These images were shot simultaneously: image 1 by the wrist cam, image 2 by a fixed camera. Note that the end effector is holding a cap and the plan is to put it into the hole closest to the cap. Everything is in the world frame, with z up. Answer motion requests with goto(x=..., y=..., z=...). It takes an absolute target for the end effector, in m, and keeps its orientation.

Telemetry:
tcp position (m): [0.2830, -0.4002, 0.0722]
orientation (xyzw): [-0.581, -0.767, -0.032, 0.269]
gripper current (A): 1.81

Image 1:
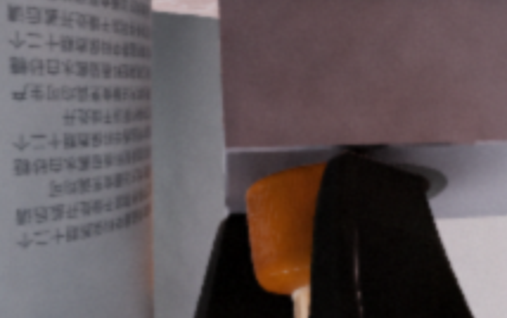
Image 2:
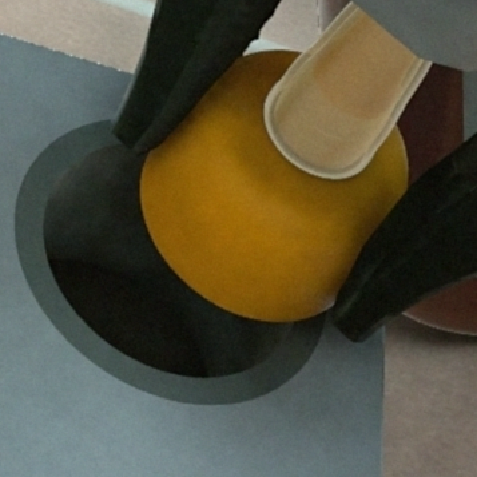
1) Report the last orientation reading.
[-0.581, -0.767, -0.032, 0.269]
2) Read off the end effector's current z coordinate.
0.0722
